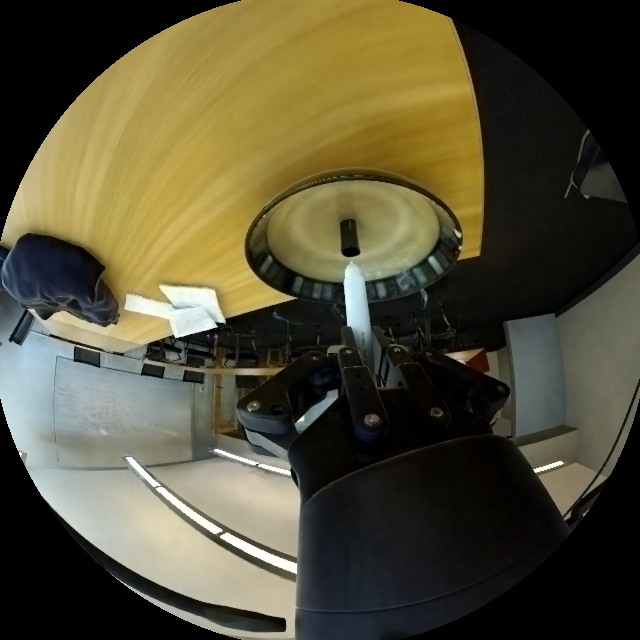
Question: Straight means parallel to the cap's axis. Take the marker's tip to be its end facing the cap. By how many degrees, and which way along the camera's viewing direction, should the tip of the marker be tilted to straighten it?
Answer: 11.8° toward the camera
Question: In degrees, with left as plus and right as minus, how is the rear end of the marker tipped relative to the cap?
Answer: -2.4°
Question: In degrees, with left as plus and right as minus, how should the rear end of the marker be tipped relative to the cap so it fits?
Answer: +2.4°
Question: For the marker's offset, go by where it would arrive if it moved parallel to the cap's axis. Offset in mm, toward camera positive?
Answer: -4.2 mm
